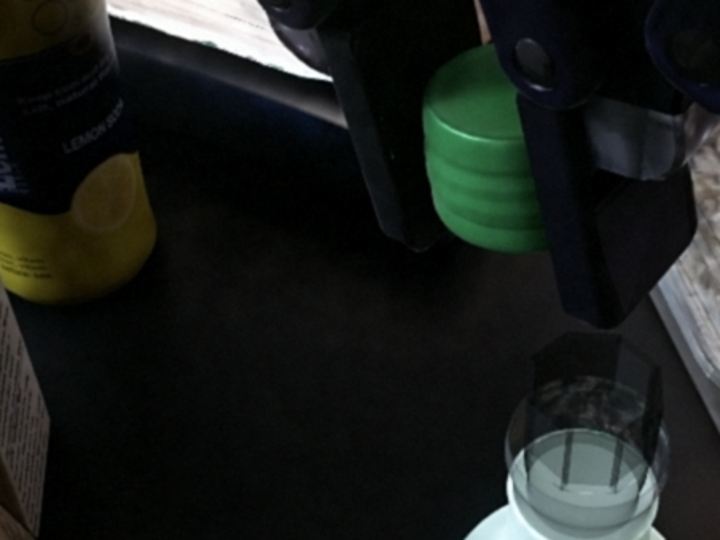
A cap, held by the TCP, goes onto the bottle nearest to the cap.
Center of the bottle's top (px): [594, 382]
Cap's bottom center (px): [528, 196]
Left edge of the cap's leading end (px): [433, 196]
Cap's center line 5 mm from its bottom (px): [525, 166]
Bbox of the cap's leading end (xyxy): [434, 141, 624, 258]
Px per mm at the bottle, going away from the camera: 5.3
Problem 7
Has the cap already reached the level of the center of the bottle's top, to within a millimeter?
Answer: No
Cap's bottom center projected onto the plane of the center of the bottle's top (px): [520, 352]
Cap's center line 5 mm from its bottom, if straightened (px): [529, 168]
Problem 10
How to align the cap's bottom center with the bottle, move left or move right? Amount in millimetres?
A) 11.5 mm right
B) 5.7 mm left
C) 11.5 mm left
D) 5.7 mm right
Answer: A
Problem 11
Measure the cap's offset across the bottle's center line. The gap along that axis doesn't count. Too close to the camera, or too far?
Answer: Too far.
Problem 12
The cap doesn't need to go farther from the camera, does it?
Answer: No, it doesn't.
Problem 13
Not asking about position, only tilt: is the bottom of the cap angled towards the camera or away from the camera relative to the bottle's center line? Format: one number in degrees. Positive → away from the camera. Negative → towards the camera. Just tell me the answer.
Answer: -4
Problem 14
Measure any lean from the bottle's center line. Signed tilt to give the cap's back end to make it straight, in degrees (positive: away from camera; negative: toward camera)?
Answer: -4°
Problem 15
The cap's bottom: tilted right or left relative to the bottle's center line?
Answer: Right
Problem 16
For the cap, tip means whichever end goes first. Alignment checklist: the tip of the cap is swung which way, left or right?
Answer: right
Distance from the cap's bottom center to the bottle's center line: 12.3 mm
